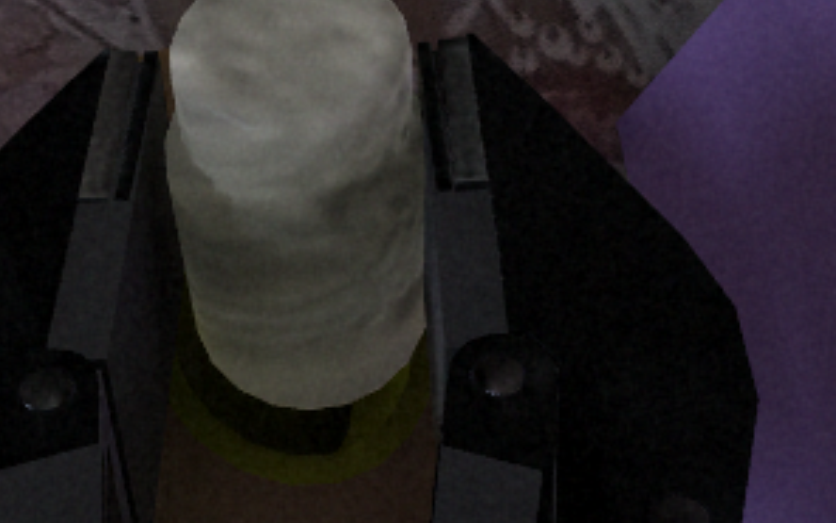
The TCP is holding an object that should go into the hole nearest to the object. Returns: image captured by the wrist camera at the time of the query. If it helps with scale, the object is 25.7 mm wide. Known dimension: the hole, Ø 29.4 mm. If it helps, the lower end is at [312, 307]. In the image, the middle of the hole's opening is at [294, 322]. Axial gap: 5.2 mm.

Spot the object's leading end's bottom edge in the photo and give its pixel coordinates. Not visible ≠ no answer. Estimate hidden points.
[310, 416]

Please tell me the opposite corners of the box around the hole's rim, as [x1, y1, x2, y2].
[169, 204, 410, 455]

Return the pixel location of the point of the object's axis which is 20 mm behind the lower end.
[303, 198]

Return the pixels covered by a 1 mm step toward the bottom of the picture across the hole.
8.4

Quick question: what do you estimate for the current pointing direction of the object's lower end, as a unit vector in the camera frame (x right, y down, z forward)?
[0.03, 0.74, 0.67]

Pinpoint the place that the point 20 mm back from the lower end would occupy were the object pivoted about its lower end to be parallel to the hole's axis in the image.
[383, 230]

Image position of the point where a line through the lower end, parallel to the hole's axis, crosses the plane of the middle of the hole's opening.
[296, 325]

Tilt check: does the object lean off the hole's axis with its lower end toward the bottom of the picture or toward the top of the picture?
Down

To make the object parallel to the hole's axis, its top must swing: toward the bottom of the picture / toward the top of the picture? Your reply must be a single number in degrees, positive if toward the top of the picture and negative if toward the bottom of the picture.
-8

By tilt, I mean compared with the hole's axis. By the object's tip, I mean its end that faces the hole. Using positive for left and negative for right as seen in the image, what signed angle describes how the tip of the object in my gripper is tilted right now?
-24°

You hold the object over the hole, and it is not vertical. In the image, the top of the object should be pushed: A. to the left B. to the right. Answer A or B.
B
